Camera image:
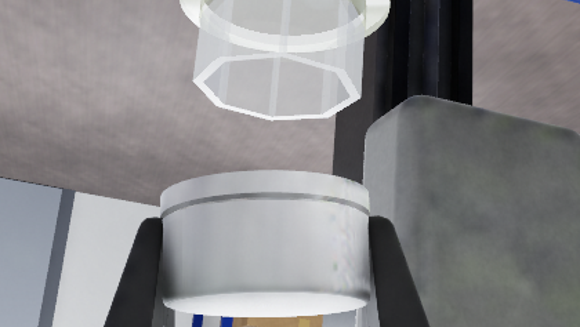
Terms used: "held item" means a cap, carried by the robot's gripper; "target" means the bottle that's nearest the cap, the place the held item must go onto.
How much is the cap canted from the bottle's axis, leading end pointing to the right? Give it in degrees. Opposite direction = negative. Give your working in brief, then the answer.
Leading end at [263, 198]
10 mm back along its center line: [265, 265]
If it were straight, that would be at [257, 264]
The difference has a component of 7.6 px to the right
At about 6.88 px/mm, that's 7.6 / 6.88 = 1.1 mm
Its rear end leans asin(1.1 / 10) = 6° that way, so its leading end points to the left
Final answer: -6
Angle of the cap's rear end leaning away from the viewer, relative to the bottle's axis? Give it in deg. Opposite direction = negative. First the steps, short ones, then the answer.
If it were straight, the cap would be seen about 73° from end-on
It's seen about 76° from end-on
Its rear end leans 76 - 73 = 3° away from the viewer, so its leading end points toward the viewer
Final answer: 3
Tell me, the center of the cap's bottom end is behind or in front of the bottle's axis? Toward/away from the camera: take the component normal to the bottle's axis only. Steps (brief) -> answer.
Leading end at [263, 198], bottle at [275, 89]
Gap along the axis ≈ 14.7 mm
Pushed straight on, it lands at [272, 108]
Its miss has a component of 19.8 px away from the viewer
Scale that way ≈ 2.62 px/mm
Offset = 19.8 / 2.62 = 7.6 mm
Final answer: Behind
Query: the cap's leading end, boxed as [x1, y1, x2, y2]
[161, 170, 368, 221]
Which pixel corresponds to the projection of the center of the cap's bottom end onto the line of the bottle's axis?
[267, 183]
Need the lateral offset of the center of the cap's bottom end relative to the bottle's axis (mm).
7.6 mm
